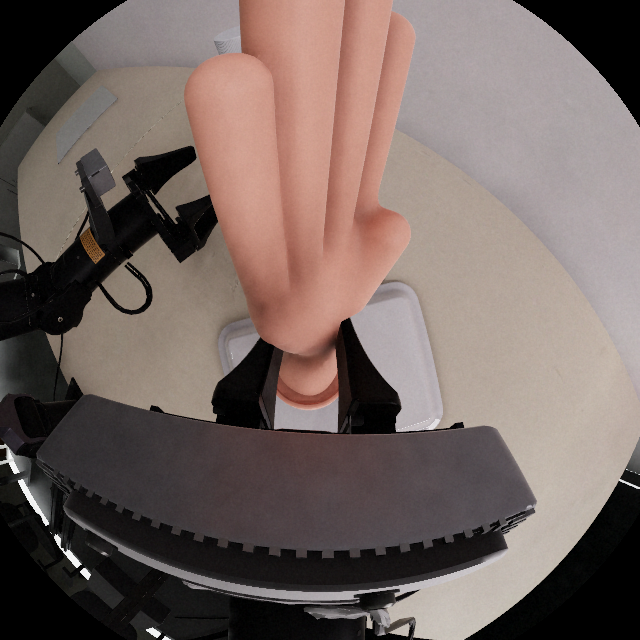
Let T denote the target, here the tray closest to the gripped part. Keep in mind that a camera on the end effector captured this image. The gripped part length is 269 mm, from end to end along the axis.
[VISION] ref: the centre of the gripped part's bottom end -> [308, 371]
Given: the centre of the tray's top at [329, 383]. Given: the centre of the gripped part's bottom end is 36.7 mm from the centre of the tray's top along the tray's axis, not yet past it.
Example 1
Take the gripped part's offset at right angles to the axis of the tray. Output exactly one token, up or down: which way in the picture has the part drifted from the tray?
up
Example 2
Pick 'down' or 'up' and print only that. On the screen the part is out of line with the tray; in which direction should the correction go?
down
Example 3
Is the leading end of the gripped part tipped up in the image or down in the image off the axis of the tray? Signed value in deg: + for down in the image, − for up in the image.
18
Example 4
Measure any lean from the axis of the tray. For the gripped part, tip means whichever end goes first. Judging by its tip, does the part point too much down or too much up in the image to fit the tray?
down
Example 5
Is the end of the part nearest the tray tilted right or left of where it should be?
left
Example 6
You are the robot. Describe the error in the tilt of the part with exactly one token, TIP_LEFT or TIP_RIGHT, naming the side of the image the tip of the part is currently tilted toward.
TIP_LEFT
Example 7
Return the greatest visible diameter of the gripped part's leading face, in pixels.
77
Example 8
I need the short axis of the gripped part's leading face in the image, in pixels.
74
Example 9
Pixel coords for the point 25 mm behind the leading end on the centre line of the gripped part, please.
[307, 365]
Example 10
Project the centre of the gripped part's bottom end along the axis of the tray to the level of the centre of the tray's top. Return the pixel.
[312, 368]
